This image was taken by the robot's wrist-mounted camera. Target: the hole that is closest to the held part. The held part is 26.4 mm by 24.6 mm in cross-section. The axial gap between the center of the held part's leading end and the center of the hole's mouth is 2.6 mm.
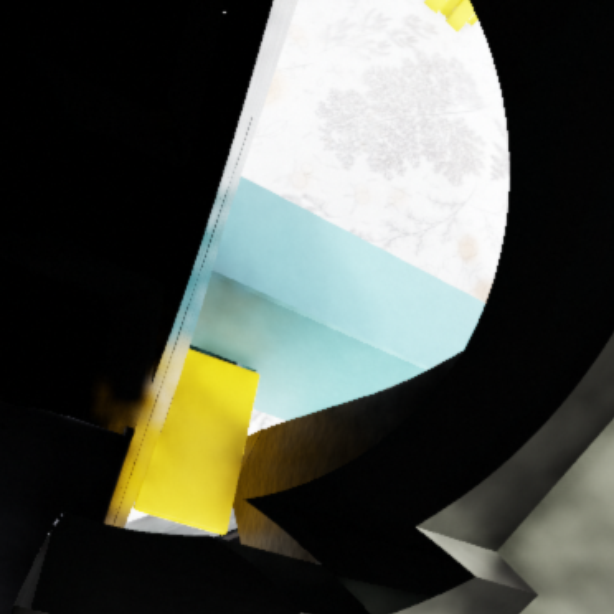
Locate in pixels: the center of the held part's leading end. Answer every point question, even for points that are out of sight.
[215, 373]
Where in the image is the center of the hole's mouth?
[210, 370]
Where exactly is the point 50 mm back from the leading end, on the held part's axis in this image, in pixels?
[174, 519]
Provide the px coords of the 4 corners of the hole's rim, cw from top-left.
[185, 342], [257, 370], [230, 392], [169, 369]
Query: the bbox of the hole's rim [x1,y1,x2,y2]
[169, 342, 257, 392]
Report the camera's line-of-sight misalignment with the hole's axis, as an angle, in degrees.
64°
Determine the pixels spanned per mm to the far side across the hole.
1.1
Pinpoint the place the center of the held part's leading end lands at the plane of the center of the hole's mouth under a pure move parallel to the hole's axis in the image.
[217, 366]
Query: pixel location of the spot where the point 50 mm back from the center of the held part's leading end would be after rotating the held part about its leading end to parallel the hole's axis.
[176, 520]
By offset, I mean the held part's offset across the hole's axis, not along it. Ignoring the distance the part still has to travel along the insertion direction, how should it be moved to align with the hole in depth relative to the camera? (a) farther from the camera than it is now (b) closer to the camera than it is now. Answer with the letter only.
a
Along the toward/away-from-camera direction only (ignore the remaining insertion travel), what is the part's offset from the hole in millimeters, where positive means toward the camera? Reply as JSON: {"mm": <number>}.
{"mm": 4.1}
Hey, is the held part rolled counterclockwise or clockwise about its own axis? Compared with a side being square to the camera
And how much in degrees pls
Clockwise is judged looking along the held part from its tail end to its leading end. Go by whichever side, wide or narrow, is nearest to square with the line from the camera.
clockwise, 8°
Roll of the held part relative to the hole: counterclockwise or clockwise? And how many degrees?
counterclockwise, 4°
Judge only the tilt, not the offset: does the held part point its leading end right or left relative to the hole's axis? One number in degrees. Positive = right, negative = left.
1
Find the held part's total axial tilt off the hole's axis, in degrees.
2°
